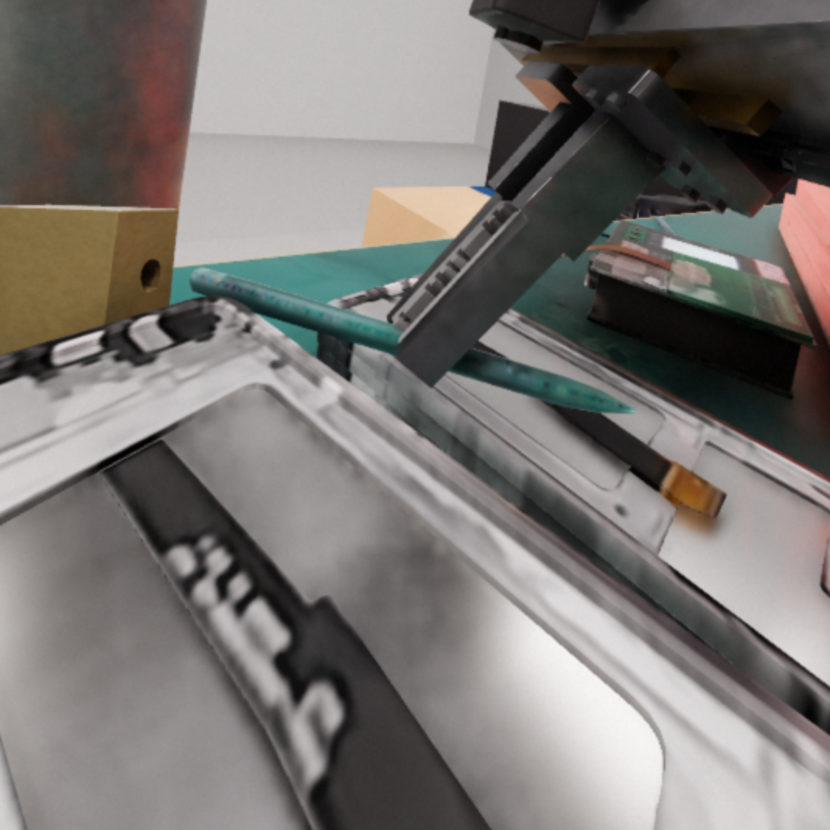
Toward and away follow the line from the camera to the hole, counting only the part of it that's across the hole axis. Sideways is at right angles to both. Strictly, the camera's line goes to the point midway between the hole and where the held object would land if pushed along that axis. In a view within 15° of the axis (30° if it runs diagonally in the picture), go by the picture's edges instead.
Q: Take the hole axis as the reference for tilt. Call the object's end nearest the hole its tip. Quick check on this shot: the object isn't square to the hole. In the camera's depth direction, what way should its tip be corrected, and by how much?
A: Away from the camera, 12°

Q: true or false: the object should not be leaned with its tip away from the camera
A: false

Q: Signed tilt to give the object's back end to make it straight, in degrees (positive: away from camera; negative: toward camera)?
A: -12°

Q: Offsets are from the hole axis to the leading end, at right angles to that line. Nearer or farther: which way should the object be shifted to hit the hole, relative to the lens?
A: Nearer

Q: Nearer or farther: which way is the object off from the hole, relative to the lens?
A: Farther

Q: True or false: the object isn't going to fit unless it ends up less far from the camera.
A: True

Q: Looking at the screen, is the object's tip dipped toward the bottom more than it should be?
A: No

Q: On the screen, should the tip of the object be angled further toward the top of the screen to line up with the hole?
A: No
